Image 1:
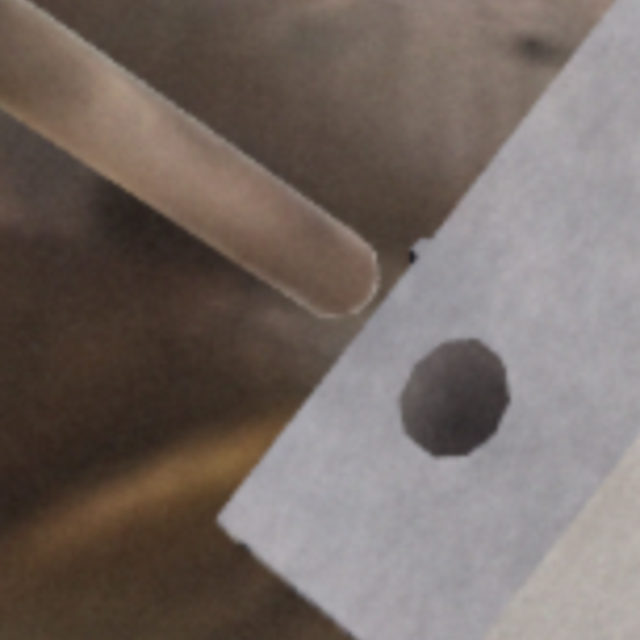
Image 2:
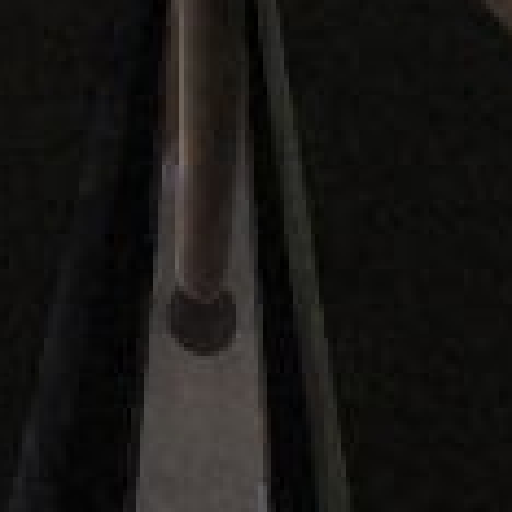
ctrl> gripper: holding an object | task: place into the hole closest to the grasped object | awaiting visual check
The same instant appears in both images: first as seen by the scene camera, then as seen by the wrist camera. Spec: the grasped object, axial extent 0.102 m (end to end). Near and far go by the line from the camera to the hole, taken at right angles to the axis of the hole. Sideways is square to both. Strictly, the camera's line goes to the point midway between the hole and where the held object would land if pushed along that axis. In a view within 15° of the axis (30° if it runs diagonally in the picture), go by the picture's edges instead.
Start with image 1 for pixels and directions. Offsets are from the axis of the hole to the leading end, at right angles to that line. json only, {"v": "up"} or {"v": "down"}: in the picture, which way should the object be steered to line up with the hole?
{"v": "down"}

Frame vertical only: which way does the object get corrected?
Toward the bottom
